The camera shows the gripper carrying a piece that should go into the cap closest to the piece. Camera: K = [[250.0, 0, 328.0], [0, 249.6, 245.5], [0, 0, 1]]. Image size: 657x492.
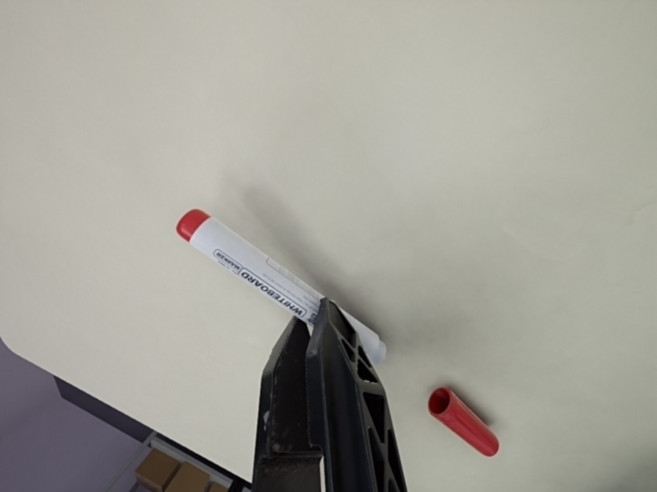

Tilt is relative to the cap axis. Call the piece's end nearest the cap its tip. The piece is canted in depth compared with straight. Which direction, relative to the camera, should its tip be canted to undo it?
Toward the camera
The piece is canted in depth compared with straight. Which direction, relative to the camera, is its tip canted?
Away from the camera
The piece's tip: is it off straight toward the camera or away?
Away, by 8°.
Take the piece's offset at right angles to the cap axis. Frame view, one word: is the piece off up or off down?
down
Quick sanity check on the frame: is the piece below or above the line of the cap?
Below
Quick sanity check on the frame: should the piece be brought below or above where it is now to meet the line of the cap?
Above
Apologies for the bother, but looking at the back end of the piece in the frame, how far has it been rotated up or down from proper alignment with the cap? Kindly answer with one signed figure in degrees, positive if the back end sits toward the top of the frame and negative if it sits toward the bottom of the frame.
-5°
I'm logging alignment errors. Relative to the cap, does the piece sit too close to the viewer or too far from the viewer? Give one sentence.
It sits too far from the viewer.
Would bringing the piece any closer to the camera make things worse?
No
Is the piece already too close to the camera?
No
